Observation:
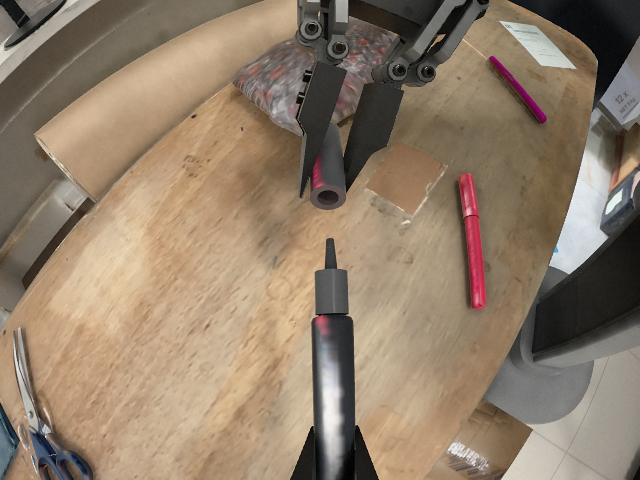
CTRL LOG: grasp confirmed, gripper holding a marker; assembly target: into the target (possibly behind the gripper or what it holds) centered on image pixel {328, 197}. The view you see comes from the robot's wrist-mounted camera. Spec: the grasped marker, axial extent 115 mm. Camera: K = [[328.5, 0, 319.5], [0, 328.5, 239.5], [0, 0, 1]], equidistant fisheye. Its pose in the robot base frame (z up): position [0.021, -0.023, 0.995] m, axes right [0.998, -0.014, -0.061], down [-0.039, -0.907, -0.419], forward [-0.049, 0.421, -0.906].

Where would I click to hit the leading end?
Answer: (330, 238)

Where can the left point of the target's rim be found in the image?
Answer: (317, 198)

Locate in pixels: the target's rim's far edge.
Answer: (328, 205)

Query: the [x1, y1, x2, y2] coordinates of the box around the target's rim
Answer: [317, 190, 338, 205]

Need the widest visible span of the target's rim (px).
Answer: 22 px

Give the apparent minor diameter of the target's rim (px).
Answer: 15 px

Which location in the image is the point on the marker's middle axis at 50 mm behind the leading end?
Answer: (333, 379)

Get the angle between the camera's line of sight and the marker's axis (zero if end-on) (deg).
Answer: 72°

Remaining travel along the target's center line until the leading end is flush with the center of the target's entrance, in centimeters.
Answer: 2.4 cm

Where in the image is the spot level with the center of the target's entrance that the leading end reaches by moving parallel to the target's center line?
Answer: (328, 192)

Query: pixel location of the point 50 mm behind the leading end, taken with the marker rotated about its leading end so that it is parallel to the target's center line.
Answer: (332, 376)

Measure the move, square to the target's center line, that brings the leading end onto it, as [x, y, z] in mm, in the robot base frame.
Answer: [-0.5, -0.6, -3.0]

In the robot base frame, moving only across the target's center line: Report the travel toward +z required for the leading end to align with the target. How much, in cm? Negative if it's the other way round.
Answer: -0.3

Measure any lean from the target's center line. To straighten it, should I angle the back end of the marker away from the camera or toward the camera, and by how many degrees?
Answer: Toward the camera, 19 degrees

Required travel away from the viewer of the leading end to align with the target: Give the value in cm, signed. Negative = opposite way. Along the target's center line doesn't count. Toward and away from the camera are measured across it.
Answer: +0.3

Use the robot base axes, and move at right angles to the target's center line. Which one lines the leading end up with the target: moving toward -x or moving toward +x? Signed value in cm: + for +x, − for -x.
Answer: 0.0

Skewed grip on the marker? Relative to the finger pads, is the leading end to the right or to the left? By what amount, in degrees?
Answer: 0°

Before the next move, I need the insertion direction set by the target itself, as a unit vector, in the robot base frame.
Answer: [0.00, 0.98, -0.20]

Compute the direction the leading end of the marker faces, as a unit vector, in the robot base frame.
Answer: [0.00, 0.99, 0.13]
